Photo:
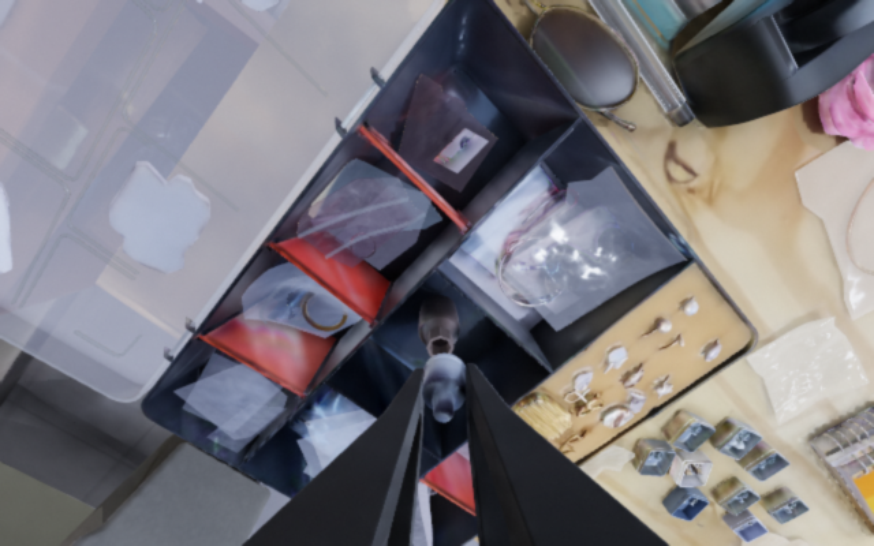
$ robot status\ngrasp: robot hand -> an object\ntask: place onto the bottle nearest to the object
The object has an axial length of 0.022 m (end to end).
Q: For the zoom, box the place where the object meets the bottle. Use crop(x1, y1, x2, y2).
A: crop(380, 300, 520, 440)
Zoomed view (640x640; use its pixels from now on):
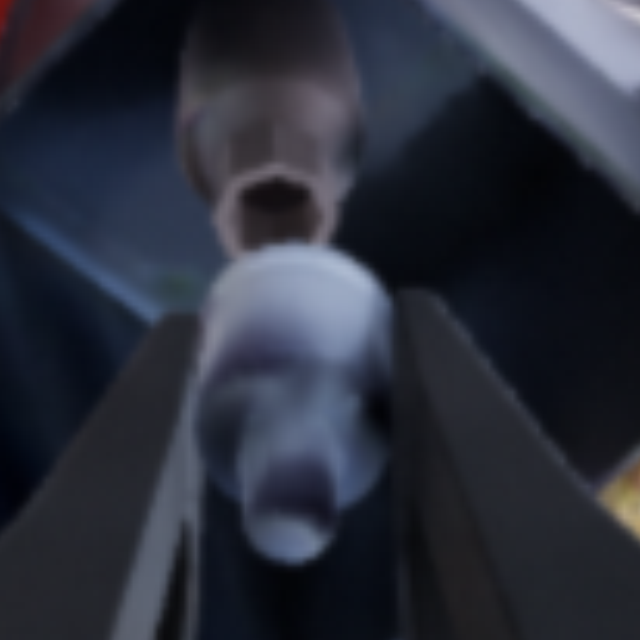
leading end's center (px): (299, 328)
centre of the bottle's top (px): (274, 218)
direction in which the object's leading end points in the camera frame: [0.05, -0.31, 0.95]
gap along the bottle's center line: 22 mm
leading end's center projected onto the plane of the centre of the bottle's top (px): (291, 185)
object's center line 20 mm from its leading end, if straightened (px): (310, 516)
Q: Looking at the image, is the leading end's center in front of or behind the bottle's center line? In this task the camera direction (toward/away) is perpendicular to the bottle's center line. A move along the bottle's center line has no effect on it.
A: in front
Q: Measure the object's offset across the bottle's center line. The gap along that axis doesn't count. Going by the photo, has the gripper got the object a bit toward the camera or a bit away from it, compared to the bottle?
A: A bit toward the camera, 4 mm.
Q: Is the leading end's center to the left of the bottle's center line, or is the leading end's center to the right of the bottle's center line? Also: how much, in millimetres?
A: right, 2 mm
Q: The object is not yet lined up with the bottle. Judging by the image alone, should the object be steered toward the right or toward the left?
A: Toward the left
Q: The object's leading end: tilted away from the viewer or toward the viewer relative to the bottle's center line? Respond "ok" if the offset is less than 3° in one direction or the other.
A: ok
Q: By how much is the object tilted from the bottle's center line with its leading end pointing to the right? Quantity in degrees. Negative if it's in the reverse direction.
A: +4
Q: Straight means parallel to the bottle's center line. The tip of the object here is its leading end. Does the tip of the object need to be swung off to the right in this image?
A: No.
